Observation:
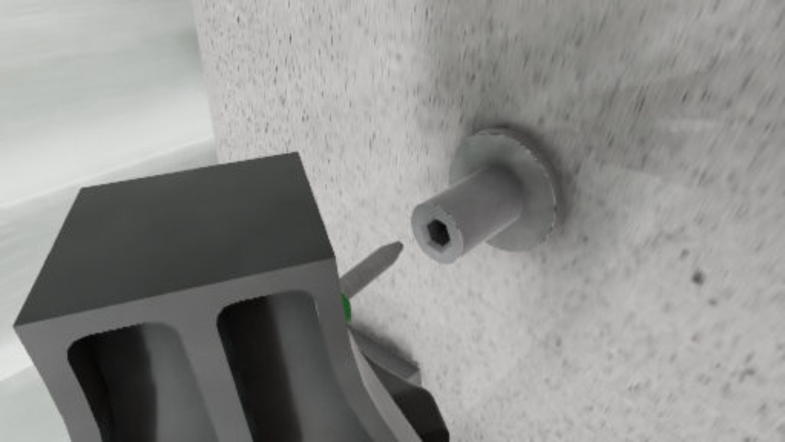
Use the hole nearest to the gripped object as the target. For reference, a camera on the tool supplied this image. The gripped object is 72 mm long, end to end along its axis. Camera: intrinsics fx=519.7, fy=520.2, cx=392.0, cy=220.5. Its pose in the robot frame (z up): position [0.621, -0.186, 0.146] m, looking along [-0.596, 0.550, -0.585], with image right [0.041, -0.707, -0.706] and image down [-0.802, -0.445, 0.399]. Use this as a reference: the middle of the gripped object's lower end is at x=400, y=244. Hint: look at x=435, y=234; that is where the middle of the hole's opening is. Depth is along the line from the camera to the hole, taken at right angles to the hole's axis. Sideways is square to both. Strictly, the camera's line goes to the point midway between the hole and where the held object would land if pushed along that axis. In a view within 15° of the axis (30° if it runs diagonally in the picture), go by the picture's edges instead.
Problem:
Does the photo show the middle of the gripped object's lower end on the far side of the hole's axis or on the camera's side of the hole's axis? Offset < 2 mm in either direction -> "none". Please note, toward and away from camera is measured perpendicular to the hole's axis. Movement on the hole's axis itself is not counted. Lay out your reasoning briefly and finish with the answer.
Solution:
Leading end at x=400, y=244, hole at x=435, y=234
Gap along the axis ≈ 7.5 mm
Pushed straight in, it lands at x=415, y=235
Its miss has a component of 17.1 px away from the camera
Scale that way ≈ 1.88 px/mm
Offset = 17.1 / 1.88 = 9.1 mm
So: Far side

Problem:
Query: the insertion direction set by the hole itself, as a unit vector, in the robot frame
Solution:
[0.00, 0.00, -1.00]

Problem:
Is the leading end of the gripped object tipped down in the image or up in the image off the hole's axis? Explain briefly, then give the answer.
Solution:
Leading end at x=400, y=244
20 mm back along its center line: x=359, y=277
If it were straight, that would be at x=354, y=272
The difference has a component of 6.2 px down in the image
At about 3.29 px/mm, that's 6.2 / 3.29 = 1.9 mm
Its rear end leans asin(1.9 / 20) = 5° that way, so its leading end points up in the image
So: Up

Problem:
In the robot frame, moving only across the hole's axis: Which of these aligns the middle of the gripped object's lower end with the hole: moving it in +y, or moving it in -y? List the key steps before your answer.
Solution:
Move down in the image ≈ 3.0 mm, along [-0.63, -0.78, 0.00]
Move away from the camera ≈ -9.1 mm, along [-0.78, 0.63, 0.00]
y: 3.0 × -0.78 + -9.1 × 0.63 = -8.1 mm
So: -y

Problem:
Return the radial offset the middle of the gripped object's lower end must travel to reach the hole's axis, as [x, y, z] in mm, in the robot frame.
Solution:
[5.2, -8.0, 0.0]

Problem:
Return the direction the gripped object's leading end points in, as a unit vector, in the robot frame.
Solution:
[0.02, 0.10, -0.99]

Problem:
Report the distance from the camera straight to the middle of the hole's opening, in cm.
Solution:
16.8 cm

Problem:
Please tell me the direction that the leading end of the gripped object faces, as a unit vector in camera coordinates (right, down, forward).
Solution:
[0.63, -0.46, 0.62]

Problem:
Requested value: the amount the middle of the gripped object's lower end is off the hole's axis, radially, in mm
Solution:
9.6 mm
